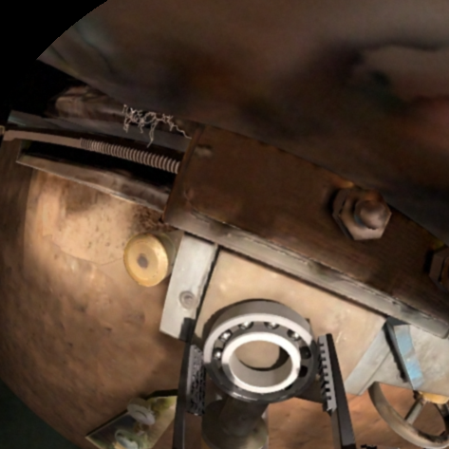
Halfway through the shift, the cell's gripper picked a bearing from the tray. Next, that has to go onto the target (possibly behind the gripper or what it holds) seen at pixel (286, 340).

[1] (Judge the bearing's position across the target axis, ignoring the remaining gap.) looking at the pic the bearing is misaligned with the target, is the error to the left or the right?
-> to the left
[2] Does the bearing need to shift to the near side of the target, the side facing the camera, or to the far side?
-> near
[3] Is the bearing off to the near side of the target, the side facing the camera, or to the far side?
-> far
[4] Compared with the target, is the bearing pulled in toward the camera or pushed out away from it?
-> Pushed out
